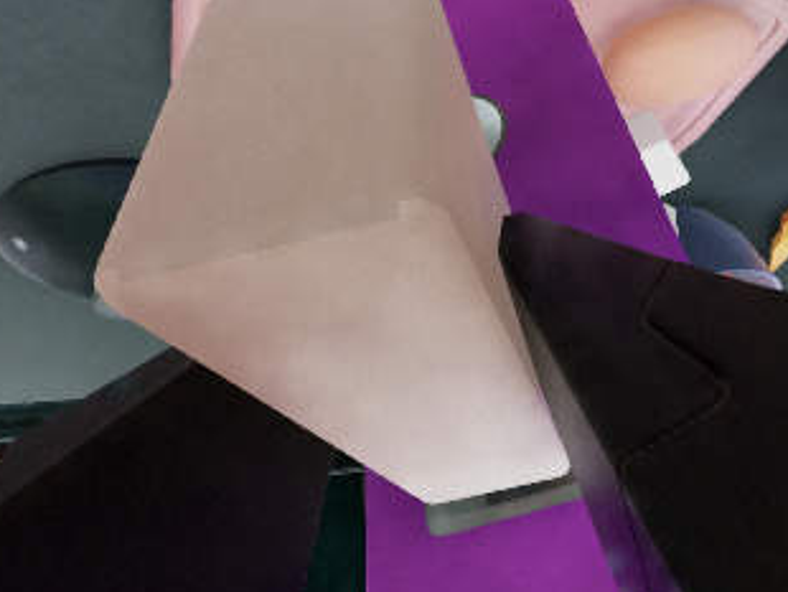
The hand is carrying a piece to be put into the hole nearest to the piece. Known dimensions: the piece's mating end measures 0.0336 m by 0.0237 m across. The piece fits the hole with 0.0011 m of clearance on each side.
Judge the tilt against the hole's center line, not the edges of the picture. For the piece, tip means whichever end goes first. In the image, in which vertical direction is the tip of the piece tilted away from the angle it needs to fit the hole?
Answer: Down
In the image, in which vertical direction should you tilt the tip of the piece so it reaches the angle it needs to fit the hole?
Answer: Up
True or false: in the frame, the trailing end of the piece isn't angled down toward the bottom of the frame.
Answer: True
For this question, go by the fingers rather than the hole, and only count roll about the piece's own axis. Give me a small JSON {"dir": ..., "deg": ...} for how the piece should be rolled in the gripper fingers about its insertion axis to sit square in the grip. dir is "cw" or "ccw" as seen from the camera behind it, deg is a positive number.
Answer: {"dir": "ccw", "deg": 3}
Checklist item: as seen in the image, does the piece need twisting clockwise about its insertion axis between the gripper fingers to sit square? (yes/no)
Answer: No
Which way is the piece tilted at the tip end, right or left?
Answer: Left
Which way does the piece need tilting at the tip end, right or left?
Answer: Right
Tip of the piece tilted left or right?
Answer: Left
